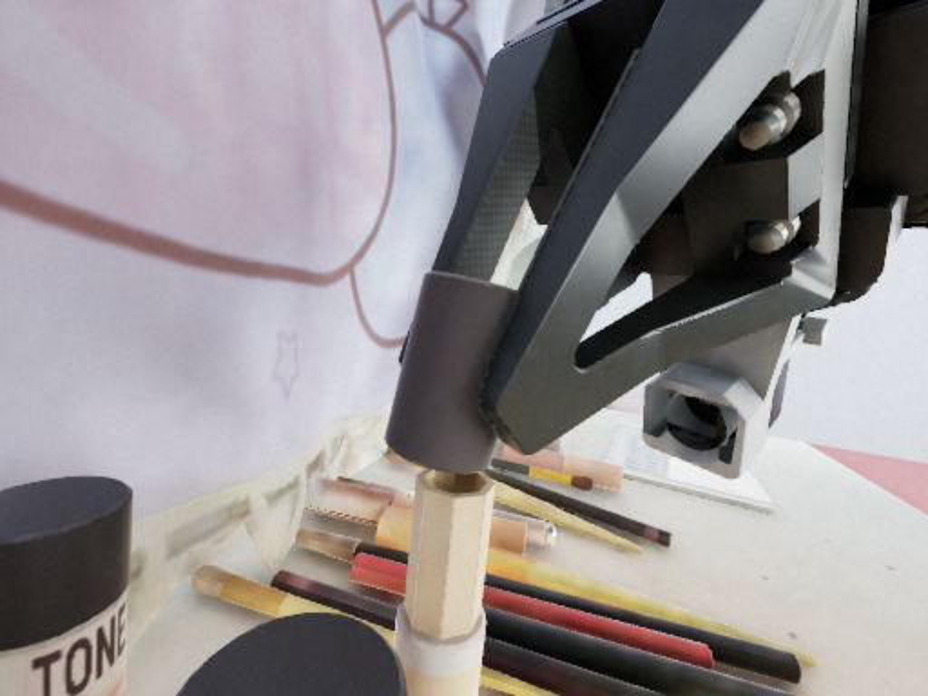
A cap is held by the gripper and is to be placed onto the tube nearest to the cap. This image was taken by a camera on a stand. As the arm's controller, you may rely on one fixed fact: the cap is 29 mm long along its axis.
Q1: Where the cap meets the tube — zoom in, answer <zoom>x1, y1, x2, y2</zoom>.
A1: <zoom>210, 160, 560, 510</zoom>
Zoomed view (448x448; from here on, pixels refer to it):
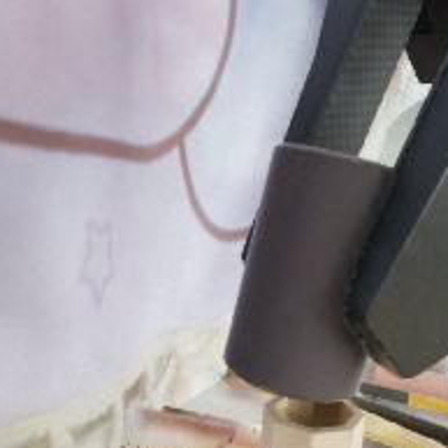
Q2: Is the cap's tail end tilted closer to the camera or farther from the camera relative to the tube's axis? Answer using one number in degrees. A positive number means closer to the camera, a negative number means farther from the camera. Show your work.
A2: If it were straight, the cap would be seen about 70° from end-on
It's seen about 71° from end-on
Its tail end leans 71 - 70 = 1° farther from the camera, so its lower end points closer to the camera
Answer: -1
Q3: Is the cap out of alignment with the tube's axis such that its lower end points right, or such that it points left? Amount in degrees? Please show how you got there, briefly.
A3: Lower end at (290, 373)
20 mm back along its center line: (327, 228)
If it were straight, that would be at (306, 224)
The difference has a component of 21.7 px right
At about 7.71 px/mm, that's 21.7 / 7.71 = 2.8 mm
Its tail end leans asin(2.8 / 20) = 8° that way, so its lower end points left
Answer: Left, 8°
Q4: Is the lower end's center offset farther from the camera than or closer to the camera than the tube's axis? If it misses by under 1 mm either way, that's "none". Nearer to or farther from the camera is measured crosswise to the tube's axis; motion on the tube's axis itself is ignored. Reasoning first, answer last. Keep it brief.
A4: Lower end at (290, 373), tube at (314, 409)
Gap along the axis ≈ 6.1 mm
Pushed straight on, it lands at (286, 417)
Its miss has a component of 10.7 px closer to the camera
Scale that way ≈ 3.15 px/mm
Offset = 10.7 / 3.15 = 3.4 mm
Answer: Closer
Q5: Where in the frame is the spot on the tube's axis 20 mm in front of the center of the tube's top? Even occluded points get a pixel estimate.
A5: (330, 269)
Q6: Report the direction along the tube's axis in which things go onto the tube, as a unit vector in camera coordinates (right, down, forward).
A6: [-0.11, 0.99, 0.10]
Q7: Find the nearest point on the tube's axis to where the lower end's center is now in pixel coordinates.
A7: (319, 368)
